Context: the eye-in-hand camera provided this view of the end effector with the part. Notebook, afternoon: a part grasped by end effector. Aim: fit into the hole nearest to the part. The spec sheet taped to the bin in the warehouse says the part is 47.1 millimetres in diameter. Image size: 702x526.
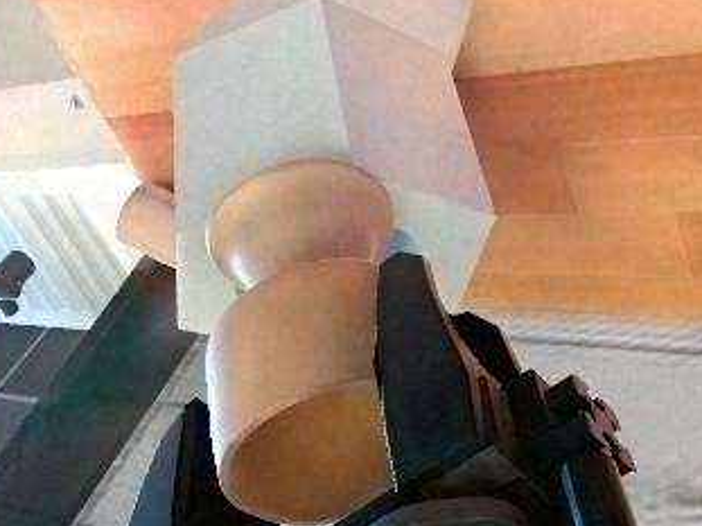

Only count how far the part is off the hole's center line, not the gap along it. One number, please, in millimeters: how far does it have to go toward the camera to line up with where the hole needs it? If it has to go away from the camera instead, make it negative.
-30.2 mm
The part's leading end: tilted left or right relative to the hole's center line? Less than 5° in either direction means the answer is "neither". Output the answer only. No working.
neither
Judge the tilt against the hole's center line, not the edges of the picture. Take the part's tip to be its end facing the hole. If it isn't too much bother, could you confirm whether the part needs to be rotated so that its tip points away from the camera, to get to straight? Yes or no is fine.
No
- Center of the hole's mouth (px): (331, 276)
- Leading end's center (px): (301, 227)
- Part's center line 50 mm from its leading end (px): (343, 429)
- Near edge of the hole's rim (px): (324, 223)
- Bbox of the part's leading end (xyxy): [205, 156, 392, 290]
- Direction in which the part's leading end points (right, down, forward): [-0.18, -0.58, 0.79]
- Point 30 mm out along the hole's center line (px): (348, 391)
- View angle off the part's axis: 47°
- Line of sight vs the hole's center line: 60°
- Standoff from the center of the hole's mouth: 0.39 cm
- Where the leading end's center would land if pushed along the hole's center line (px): (299, 213)
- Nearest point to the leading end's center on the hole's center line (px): (333, 290)
